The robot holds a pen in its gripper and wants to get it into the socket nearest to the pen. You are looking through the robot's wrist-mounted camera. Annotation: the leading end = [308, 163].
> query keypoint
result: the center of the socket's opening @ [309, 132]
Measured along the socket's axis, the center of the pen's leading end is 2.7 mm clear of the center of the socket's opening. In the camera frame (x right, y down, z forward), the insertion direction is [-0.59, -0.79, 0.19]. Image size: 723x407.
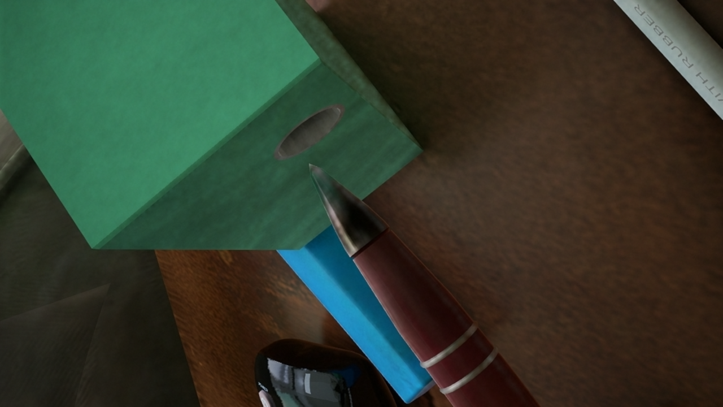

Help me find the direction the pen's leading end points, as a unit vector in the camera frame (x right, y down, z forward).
[-0.61, -0.79, 0.07]

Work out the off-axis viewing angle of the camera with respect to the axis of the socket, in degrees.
72 degrees

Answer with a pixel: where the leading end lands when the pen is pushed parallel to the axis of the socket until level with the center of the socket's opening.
[299, 150]

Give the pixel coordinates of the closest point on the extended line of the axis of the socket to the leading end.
[319, 145]

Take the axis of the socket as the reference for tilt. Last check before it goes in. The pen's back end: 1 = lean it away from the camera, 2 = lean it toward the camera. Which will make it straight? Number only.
2

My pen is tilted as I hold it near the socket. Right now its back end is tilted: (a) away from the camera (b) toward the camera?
a

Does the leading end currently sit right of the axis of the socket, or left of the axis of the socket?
Left

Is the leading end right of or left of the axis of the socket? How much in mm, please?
Left, 3.1 mm

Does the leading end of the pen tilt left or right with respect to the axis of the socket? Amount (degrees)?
Left, 1 degree

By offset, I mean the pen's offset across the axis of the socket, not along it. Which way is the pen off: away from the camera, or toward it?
away

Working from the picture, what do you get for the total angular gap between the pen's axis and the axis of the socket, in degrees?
7 degrees
